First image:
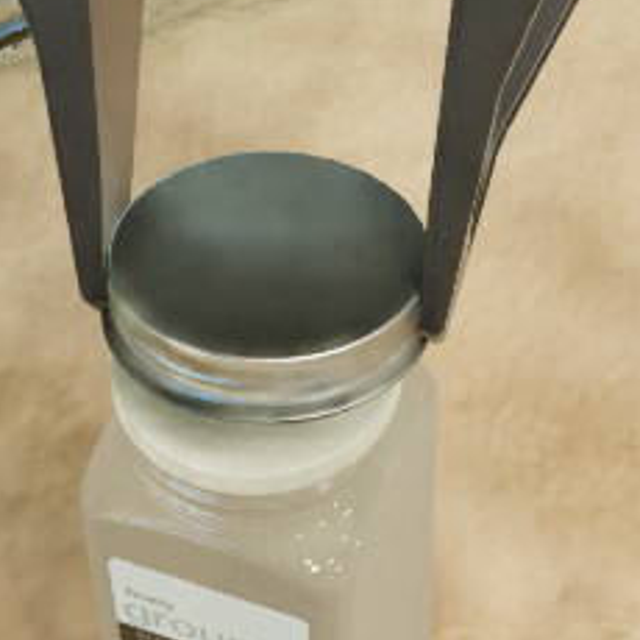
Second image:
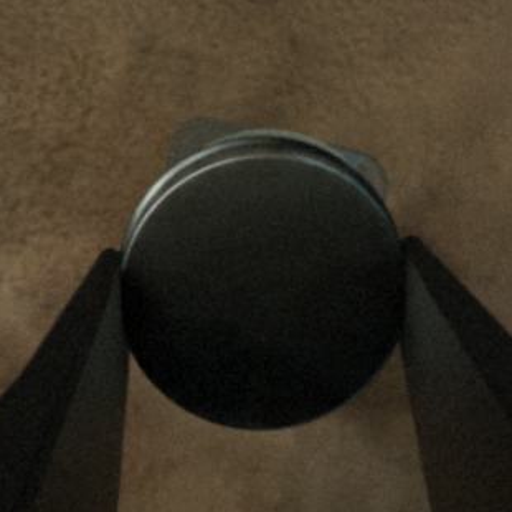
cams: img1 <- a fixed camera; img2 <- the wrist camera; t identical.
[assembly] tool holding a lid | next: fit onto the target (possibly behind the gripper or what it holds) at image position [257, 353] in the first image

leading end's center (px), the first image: (269, 309)
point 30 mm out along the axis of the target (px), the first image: (248, 212)
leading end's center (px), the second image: (262, 276)
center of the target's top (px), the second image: (268, 249)
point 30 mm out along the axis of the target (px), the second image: (278, 262)
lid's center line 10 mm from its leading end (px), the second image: (265, 296)
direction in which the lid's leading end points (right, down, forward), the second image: [-0.08, -0.21, 0.97]
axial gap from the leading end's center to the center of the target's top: 4.7 mm
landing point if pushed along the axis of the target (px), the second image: (261, 274)
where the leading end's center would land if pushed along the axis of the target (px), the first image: (270, 330)

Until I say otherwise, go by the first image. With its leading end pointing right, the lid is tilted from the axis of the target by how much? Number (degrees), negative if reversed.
-2

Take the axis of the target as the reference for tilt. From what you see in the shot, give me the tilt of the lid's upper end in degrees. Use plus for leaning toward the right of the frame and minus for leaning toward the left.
2°

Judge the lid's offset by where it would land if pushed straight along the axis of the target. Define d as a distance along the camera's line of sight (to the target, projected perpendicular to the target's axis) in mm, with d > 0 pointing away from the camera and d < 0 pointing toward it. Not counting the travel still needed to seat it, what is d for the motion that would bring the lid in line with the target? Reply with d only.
-3.6

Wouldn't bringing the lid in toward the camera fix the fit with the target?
Yes

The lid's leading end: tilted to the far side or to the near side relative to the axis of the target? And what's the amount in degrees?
near side, 11°

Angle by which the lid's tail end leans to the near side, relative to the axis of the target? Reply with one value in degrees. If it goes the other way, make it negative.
-11

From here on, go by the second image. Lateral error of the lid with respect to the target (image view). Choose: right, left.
Left

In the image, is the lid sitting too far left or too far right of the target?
Left
